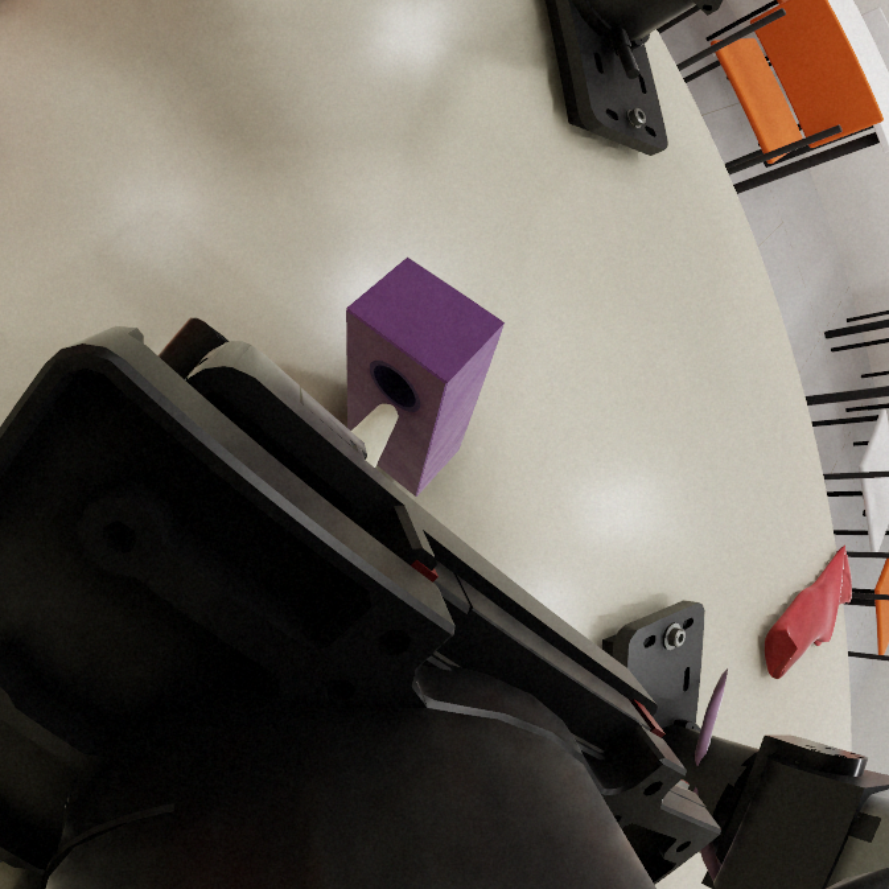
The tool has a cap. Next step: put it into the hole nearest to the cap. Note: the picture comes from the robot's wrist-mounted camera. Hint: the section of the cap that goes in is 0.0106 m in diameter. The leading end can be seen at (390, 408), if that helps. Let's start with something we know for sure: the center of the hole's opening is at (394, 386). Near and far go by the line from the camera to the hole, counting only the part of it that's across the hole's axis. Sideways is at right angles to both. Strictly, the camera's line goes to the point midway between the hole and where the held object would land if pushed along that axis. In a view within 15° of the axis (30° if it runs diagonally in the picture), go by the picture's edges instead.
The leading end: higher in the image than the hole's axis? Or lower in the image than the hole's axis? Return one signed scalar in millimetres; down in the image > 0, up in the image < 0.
3.6

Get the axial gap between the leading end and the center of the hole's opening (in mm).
4.3

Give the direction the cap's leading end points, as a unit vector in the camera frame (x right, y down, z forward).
[0.45, -0.56, 0.69]

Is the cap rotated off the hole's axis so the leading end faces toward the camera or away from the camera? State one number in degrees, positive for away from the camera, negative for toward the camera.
17

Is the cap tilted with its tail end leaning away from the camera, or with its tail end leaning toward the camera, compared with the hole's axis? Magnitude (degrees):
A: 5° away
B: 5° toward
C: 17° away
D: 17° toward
D

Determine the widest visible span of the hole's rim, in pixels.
55

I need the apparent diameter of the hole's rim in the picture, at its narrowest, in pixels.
23

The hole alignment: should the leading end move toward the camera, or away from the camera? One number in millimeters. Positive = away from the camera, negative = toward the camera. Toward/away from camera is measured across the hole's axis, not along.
-2.4

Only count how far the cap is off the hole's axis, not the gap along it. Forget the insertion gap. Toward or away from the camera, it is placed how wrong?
Too far away from the camera

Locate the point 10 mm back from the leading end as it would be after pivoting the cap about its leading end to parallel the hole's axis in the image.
(366, 432)

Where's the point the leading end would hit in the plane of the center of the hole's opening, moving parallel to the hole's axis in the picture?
(400, 398)

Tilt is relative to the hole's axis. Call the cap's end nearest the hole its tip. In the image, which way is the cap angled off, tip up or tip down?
Tip up

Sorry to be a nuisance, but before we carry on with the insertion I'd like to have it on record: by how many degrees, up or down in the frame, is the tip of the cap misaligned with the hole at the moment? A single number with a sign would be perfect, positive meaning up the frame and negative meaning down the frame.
+7°

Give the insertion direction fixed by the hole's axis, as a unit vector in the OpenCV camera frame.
[0.66, -0.61, 0.45]
